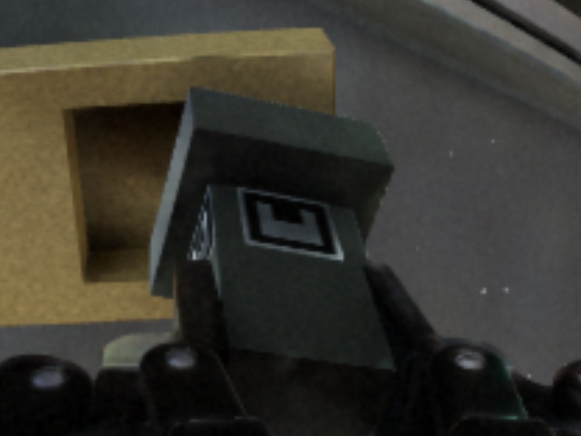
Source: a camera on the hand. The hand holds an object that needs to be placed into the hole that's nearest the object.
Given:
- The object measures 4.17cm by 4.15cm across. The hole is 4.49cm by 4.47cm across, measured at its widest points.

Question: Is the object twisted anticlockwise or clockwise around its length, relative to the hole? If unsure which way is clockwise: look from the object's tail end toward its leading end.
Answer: clockwise

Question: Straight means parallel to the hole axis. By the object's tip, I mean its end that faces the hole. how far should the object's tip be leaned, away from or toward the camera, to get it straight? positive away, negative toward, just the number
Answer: +8.4°

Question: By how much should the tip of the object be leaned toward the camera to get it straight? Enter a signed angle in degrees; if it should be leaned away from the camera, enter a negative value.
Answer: -8.4°

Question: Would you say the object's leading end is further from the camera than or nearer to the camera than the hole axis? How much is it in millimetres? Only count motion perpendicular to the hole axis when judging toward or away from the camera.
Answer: nearer, 3 mm

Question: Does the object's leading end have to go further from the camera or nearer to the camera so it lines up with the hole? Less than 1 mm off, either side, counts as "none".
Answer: further

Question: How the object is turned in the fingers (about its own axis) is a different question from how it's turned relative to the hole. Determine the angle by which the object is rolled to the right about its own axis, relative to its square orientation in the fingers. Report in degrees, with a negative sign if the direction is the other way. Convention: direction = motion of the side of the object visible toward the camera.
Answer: 9.7

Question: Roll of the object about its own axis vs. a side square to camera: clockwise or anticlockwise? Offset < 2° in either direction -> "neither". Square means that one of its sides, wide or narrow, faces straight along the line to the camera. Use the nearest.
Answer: clockwise

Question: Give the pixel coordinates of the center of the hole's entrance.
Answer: (168, 194)

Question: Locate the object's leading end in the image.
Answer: (259, 185)

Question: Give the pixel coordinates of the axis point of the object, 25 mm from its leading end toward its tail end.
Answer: (273, 251)

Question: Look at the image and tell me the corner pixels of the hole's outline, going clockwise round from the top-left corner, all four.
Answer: (62, 108), (262, 96), (267, 274), (82, 284)

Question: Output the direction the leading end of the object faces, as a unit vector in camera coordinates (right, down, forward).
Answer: [0.02, -0.56, 0.83]

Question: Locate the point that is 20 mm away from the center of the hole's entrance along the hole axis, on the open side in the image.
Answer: (168, 233)

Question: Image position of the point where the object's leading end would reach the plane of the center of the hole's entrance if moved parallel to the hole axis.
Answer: (257, 174)

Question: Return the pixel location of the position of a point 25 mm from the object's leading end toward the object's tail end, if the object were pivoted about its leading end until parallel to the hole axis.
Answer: (271, 236)
